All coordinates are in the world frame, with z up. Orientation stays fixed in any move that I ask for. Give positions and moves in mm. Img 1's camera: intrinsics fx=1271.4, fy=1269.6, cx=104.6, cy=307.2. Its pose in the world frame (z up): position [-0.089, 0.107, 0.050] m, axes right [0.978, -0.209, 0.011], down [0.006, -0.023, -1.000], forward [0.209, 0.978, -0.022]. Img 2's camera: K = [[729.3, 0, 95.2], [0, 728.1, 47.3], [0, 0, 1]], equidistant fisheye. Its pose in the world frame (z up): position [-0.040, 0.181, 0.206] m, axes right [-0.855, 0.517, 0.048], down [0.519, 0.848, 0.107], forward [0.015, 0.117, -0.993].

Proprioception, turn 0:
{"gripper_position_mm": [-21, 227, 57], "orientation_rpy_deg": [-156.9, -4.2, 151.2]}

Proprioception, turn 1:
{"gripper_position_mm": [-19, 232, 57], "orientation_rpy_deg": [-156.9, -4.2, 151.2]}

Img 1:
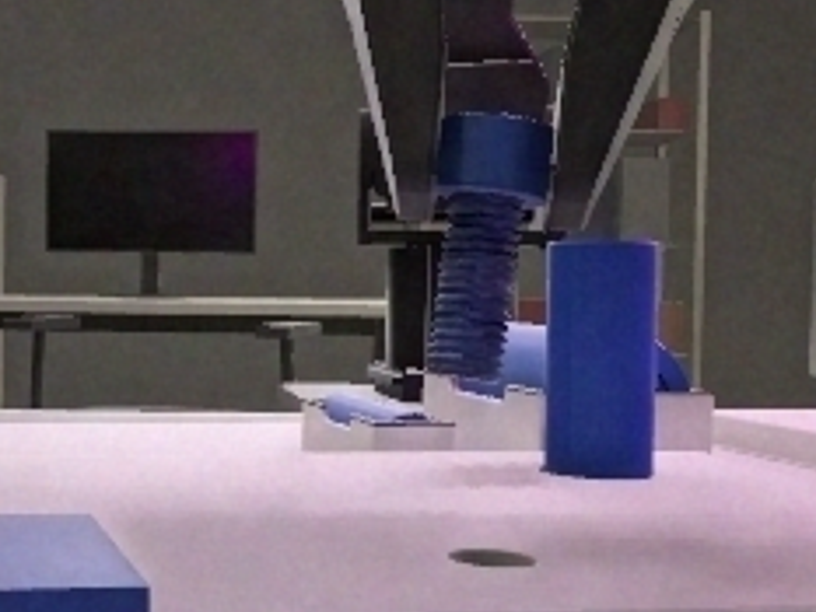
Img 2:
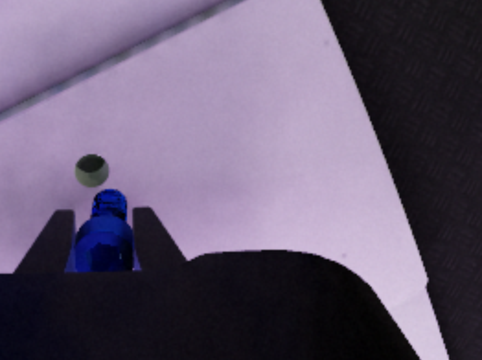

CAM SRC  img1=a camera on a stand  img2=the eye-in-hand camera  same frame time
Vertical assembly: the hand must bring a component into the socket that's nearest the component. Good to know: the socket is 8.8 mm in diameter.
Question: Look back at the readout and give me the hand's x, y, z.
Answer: [-19, 232, 57]

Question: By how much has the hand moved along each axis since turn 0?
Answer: [2, 5, 0]

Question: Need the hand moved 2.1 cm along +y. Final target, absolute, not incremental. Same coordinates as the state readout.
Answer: [-19, 253, 57]
